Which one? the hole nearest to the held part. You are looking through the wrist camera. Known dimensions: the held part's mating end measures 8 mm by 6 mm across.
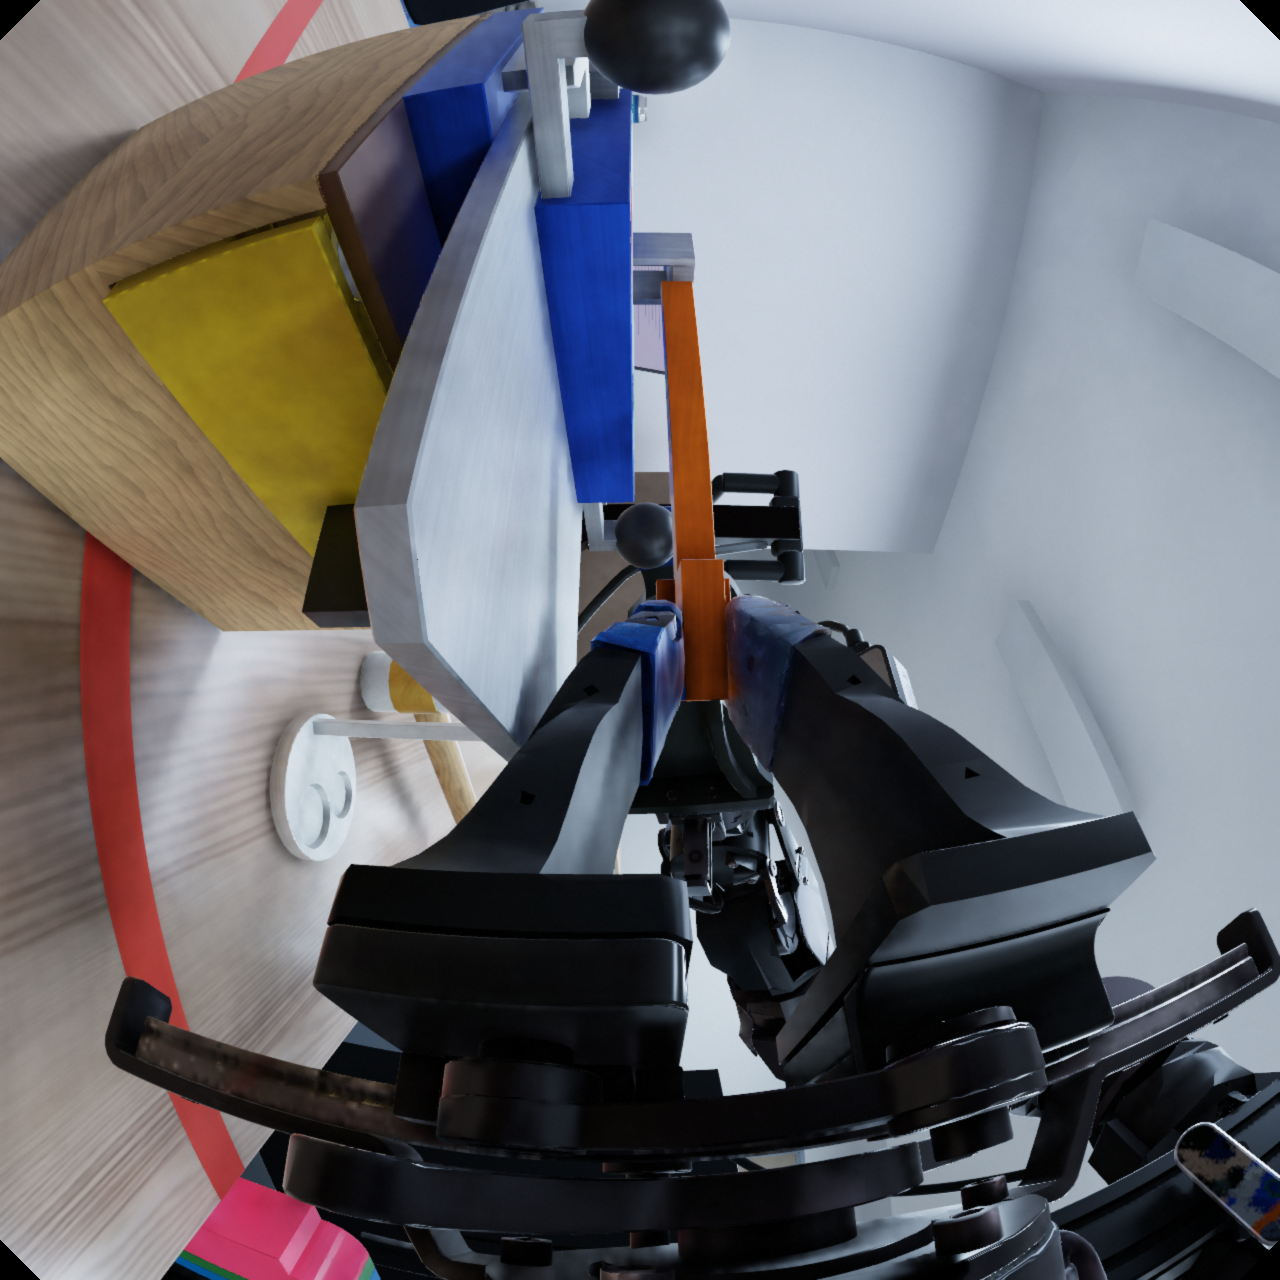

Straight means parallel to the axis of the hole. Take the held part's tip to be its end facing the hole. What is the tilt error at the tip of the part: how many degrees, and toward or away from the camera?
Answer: 16° toward the camera

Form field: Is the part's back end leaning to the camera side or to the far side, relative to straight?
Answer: The back end leans 16° to the far side.

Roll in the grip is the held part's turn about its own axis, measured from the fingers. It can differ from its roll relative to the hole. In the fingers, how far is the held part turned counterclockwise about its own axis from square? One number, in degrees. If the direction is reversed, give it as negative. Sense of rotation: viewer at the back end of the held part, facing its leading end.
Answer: 0
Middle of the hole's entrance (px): (647,281)
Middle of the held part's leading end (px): (676,286)
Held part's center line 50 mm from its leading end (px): (687,458)
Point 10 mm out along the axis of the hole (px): (648,303)
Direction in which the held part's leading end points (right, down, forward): [-0.03, -1.00, 0.09]
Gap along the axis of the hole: 3.4 mm
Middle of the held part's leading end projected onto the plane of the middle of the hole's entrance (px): (675,278)
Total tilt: 16°
